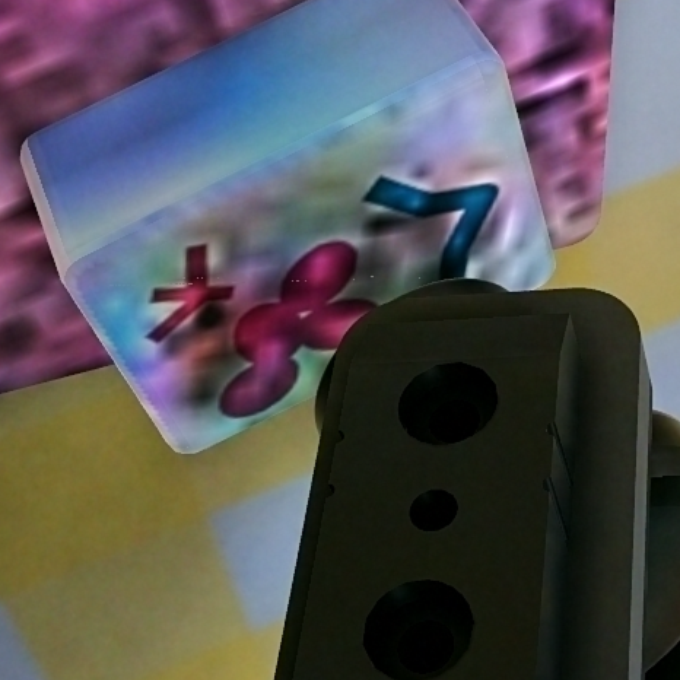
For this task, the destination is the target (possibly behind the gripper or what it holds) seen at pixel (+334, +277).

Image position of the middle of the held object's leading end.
(420, 370)

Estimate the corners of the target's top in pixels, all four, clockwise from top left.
(56, 275), (505, 58), (568, 279), (183, 471)

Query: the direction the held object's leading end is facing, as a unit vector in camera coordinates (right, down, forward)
[-0.43, -0.60, 0.68]

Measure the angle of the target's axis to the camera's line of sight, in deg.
46°

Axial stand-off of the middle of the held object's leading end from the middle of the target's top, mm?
13 mm

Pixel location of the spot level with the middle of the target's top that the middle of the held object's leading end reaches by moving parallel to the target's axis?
(369, 276)

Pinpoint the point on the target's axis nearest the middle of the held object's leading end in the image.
(384, 372)

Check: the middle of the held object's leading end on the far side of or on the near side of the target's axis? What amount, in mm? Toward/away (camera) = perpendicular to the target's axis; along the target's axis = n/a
Far side, 2 mm

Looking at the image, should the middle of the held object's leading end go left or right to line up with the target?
Left

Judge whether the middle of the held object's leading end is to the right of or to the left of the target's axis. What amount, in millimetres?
Right, 3 mm

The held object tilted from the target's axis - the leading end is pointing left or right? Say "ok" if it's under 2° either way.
Left

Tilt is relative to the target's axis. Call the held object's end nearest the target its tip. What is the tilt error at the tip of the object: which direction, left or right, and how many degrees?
Left, 4°
